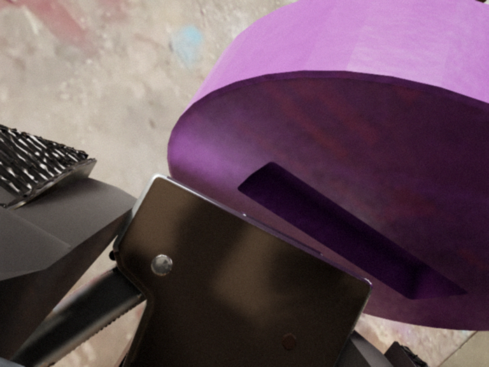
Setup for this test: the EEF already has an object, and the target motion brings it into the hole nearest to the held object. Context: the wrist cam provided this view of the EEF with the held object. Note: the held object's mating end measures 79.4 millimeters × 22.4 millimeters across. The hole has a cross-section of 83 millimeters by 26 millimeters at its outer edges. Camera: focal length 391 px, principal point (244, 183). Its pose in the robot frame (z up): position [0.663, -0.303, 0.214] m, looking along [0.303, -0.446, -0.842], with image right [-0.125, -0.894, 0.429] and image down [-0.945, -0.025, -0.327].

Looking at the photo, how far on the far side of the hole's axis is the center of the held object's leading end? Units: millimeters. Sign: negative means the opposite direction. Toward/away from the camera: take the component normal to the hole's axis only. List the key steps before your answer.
Leading end at (263, 224), hole at (350, 239)
Gap along the axis ≈ 8.1 mm
Pushed straight in, it lands at (271, 205)
Its miss has a component of 5.8 px toward the camera
Scale that way ≈ 1.38 px/mm
Offset = 5.8 / 1.38 = 4.2 mm
Answer: -4.2
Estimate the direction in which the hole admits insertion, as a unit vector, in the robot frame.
[0.84, -0.54, 0.00]
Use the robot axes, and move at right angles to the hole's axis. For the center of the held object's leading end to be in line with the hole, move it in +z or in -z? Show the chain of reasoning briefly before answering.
Move right ≈ 29.0 mm, along [-0.48, -0.75, 0.45]
Move away from the camera ≈ 4.2 mm, along [-0.24, -0.38, -0.89]
z: 29.0 × 0.45 + 4.2 × -0.89 = 9.3 mm
Answer: +z
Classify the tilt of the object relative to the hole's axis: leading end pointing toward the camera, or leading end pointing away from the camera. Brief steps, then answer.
If it were straight, the object would be seen about 64° from end-on
It's seen about 82° from end-on
Its rear end leans 82 - 64 = 18° away from the camera, so its leading end points toward the camera
Answer: toward
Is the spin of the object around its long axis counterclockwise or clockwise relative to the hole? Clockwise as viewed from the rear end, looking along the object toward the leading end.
counterclockwise
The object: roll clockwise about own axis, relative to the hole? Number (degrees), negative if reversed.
-6
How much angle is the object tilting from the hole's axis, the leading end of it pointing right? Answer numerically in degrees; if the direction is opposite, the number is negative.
4
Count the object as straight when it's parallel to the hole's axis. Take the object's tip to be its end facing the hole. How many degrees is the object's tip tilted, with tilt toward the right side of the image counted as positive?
4°
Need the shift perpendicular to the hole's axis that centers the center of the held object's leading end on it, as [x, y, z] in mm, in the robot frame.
[-15.1, -23.3, 9.2]
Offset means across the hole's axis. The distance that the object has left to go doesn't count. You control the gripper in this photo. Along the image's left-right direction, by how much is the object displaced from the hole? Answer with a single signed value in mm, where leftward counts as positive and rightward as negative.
+29.0 mm
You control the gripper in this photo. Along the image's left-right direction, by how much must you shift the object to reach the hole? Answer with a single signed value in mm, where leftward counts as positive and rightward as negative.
-29.0 mm
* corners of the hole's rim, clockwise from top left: (234, 188), (270, 159), (470, 293), (410, 300)
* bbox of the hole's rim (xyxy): [234, 159, 470, 300]
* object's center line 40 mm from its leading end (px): (209, 338)
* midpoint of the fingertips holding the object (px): (234, 251)
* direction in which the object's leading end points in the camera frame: [0.43, -0.88, 0.21]
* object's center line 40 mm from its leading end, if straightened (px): (213, 341)
